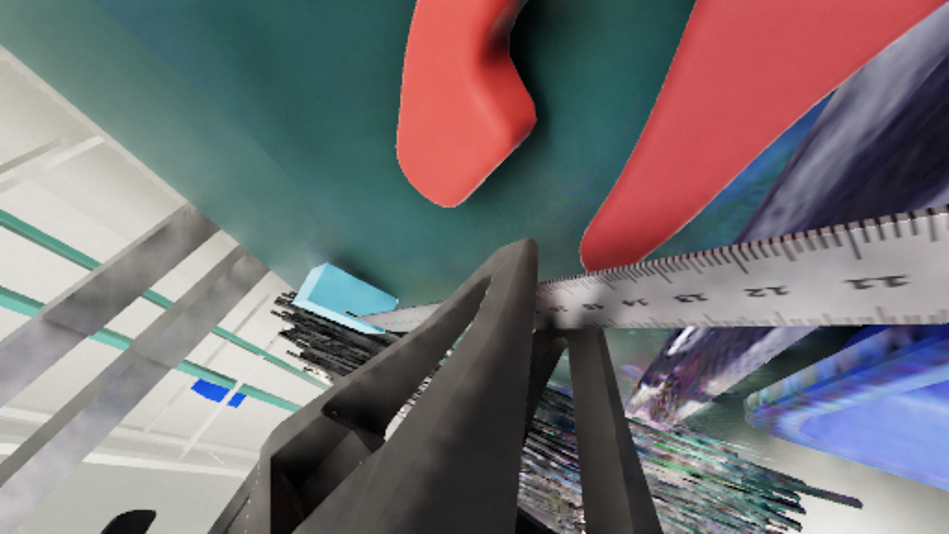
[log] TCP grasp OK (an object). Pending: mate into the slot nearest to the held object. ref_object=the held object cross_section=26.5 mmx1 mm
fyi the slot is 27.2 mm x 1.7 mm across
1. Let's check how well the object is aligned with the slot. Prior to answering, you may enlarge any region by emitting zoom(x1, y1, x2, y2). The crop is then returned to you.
zoom(260, 220, 450, 410)
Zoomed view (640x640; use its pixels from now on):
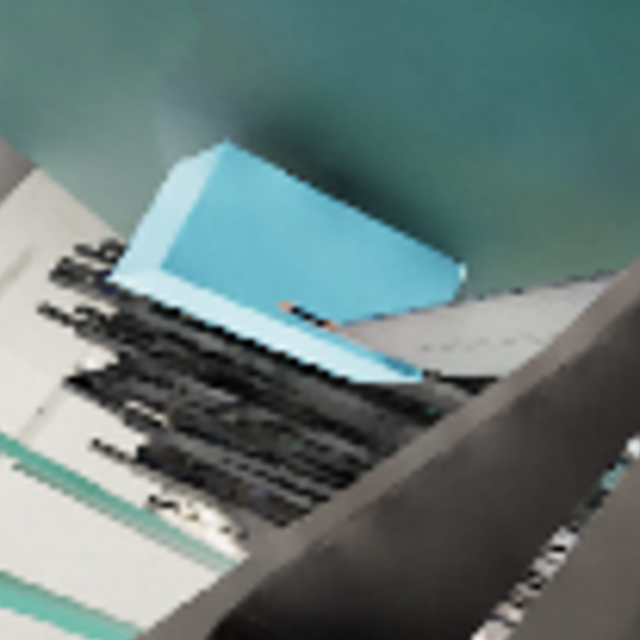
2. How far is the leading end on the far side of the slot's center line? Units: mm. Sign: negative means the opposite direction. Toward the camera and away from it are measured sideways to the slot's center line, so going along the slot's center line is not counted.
-7.9
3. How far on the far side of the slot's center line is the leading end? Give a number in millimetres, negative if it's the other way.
-7.9
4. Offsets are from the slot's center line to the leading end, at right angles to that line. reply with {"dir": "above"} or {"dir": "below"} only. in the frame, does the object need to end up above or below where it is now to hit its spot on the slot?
{"dir": "above"}
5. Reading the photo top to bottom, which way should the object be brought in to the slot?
Toward the top
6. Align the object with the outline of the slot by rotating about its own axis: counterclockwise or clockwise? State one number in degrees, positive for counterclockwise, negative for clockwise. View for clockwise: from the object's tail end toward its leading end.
1.0
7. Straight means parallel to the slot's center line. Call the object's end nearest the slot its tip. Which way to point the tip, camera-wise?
Toward the camera.
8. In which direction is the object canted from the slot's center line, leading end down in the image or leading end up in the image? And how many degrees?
1.5° down
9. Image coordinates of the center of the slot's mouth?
(337, 329)
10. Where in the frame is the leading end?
(382, 350)
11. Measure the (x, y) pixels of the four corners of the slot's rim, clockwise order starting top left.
(291, 305), (384, 346), (381, 352), (288, 311)
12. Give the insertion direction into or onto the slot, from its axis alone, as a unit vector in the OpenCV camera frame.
[-0.71, 0.14, 0.69]
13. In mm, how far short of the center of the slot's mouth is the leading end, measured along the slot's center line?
Can't tell exactly at this size: roughly 32 to 60 mm. A closer look would help.
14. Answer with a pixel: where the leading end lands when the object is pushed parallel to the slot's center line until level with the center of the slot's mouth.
(306, 351)
